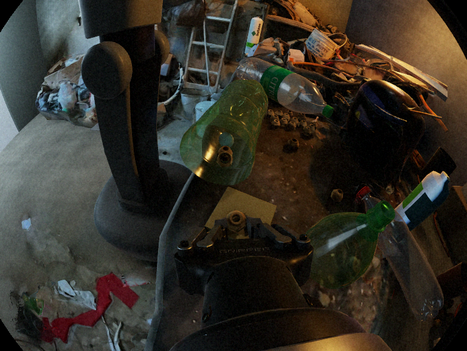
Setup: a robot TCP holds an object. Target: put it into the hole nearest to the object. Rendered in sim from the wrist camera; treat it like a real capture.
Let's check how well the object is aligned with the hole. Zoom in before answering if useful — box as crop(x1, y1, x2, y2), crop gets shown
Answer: crop(180, 170, 280, 270)
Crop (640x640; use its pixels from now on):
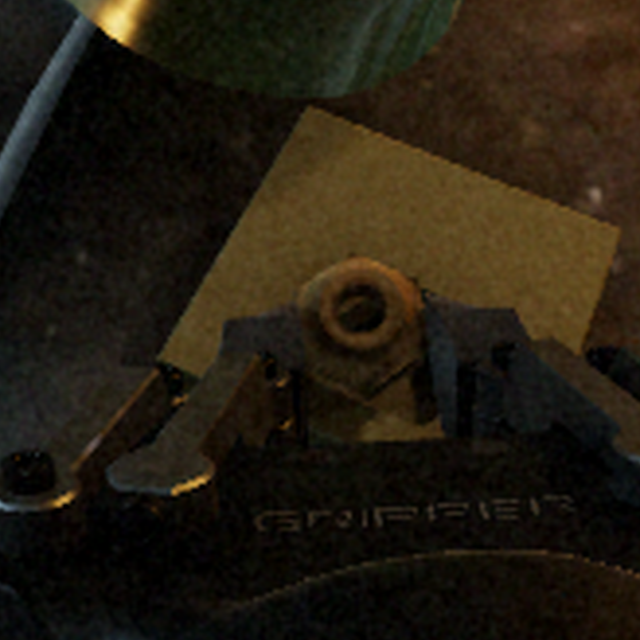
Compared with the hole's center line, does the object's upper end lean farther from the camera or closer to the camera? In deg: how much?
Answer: 13° closer
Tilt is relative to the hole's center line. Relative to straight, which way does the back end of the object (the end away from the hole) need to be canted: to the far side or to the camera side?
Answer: Far side
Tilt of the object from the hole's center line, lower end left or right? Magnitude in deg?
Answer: 2° right
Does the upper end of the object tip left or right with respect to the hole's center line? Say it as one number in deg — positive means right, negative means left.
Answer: -2
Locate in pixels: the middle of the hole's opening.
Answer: [409, 350]
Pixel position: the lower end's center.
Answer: [358, 335]
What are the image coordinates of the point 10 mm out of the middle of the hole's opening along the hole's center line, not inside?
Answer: [417, 327]
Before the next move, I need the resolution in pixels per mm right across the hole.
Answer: 5.0
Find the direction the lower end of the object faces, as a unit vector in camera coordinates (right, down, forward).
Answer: [-0.02, 0.50, 0.86]
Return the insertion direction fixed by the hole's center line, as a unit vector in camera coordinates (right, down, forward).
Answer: [-0.10, 0.67, 0.74]
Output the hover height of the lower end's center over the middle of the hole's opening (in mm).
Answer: 3.4
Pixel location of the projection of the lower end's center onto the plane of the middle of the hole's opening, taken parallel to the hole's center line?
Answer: [356, 343]
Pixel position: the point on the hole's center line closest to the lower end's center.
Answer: [412, 343]
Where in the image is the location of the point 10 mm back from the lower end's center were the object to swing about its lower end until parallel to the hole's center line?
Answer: [364, 311]
